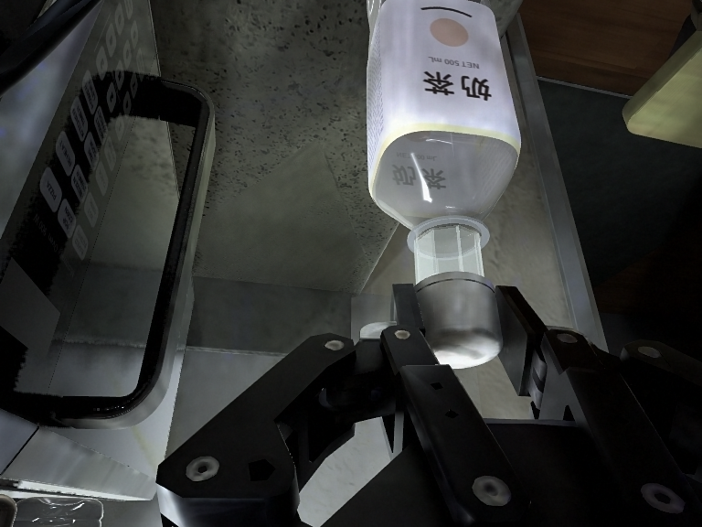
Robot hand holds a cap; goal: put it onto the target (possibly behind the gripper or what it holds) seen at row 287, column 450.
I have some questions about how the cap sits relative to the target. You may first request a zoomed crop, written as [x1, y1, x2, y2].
[350, 210, 520, 380]
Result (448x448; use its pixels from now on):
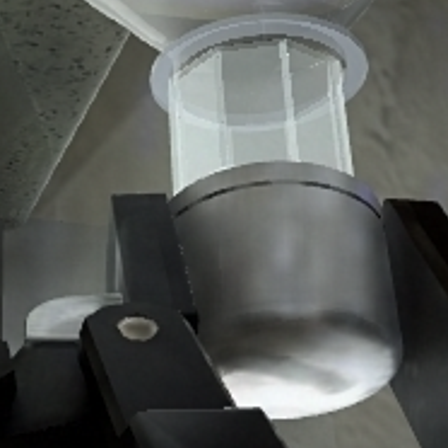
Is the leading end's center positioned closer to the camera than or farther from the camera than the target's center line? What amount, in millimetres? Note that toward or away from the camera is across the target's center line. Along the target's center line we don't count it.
closer, 2.5 mm
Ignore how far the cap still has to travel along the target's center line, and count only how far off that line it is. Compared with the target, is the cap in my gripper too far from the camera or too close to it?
It's too close to the camera.
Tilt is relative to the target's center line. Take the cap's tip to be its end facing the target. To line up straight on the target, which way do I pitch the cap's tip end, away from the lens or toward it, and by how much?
Toward the lens, 7.2°
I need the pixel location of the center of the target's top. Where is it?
[265, 202]
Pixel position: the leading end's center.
[267, 223]
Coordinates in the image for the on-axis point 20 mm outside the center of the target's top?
[278, 338]
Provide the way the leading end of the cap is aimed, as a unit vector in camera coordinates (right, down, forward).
[0.04, -0.82, 0.58]
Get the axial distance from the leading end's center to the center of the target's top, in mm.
4.4 mm
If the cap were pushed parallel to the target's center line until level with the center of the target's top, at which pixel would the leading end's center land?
[264, 195]
